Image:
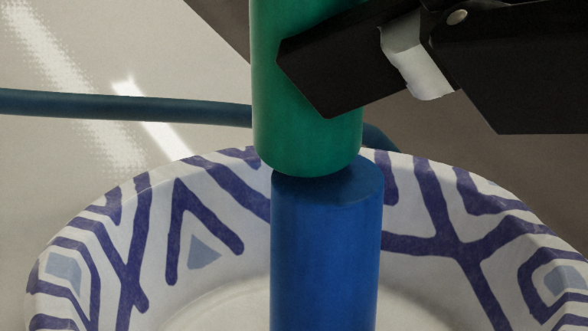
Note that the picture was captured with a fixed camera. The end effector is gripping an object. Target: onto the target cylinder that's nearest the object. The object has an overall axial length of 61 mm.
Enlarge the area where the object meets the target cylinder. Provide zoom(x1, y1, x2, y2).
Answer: zoom(140, 0, 450, 310)
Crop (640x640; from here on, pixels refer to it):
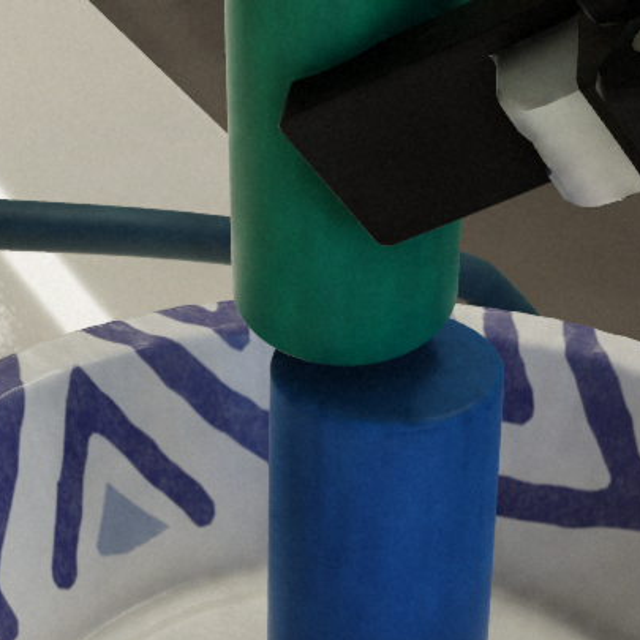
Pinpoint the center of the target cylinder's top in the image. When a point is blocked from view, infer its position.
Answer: (387, 361)
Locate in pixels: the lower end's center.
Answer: (345, 290)
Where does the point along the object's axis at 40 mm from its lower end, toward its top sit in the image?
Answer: (348, 37)
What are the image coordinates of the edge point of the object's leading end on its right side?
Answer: (457, 292)
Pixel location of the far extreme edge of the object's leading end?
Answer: (347, 215)
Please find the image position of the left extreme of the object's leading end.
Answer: (232, 288)
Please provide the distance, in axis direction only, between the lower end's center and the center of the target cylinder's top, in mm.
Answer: 5.9 mm
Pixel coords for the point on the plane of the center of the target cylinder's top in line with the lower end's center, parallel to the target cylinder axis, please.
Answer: (344, 331)
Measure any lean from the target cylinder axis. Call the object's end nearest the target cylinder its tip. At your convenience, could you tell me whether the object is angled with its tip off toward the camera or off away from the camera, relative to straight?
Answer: Away
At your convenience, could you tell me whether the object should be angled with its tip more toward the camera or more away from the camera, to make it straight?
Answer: Toward
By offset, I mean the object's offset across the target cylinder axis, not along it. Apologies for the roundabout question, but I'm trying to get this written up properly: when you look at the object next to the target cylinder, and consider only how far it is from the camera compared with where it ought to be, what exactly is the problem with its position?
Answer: It's too far from the camera
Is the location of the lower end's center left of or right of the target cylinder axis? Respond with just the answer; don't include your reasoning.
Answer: Left
